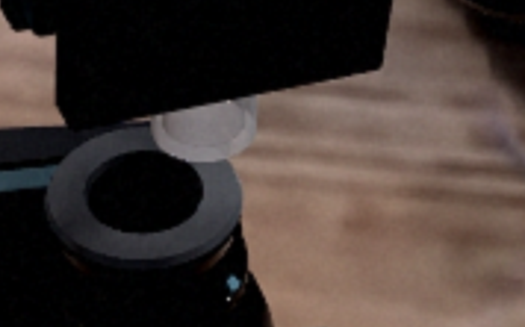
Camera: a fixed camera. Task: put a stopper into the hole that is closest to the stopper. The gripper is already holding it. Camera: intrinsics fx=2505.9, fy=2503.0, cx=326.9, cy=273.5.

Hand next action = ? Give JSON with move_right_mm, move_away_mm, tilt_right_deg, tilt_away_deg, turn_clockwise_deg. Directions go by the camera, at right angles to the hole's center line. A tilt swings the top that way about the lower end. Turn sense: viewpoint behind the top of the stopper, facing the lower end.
{"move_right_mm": -6.0, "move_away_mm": -2.0, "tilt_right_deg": 0, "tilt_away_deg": -3, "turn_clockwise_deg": 0}
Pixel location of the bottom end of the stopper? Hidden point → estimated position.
(204, 129)
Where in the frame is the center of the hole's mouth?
(143, 191)
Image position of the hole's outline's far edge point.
(142, 152)
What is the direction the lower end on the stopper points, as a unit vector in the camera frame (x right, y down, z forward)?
[-0.01, 0.73, 0.68]
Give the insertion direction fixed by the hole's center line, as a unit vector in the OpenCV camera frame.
[-0.01, 0.69, 0.72]
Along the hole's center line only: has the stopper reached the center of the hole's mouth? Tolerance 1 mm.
No
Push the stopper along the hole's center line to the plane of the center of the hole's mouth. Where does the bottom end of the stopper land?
(205, 175)
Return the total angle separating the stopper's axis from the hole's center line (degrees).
3
